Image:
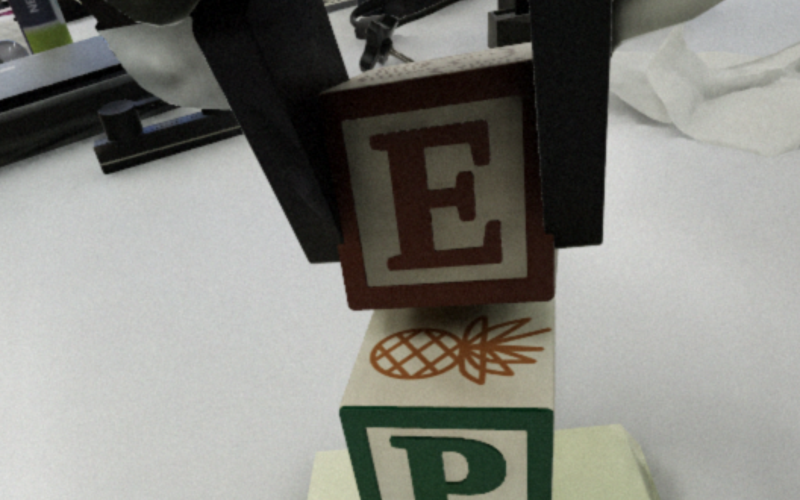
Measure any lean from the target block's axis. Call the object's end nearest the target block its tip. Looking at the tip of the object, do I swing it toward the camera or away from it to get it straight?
Away
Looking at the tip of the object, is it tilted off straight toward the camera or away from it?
Toward
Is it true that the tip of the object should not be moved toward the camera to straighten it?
Yes
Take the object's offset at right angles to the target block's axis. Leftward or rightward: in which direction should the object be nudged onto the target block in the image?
Leftward
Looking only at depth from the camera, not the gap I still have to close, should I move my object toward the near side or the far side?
Toward the near side.
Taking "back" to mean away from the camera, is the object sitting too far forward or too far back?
too far back
